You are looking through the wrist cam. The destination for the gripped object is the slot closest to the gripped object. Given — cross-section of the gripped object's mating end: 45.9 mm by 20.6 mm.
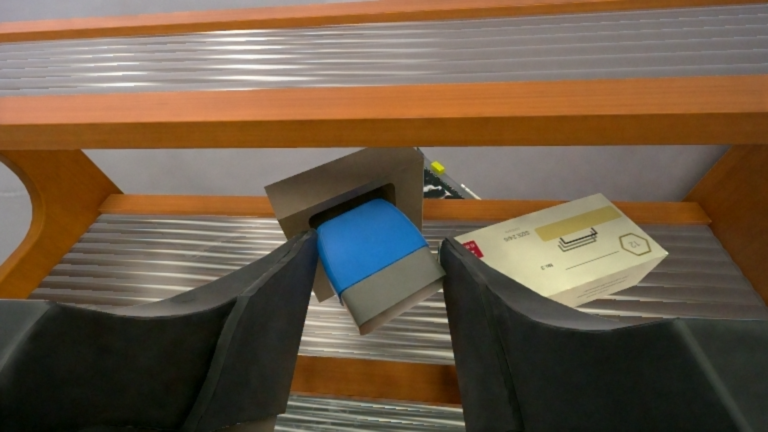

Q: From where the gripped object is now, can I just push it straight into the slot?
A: Not yet. Swing the gripped object's tail end 9 deg to the near side, pivoting on its leading end. Move the gripped object 3.9 mm right. Then slide it straight in.
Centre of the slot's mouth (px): [355, 213]
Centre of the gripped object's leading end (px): [350, 219]
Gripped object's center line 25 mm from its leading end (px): [374, 258]
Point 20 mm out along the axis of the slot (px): [372, 240]
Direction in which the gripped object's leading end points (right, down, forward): [-0.51, -0.72, 0.48]
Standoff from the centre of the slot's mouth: 1.8 mm
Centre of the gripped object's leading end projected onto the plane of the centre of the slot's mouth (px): [348, 217]
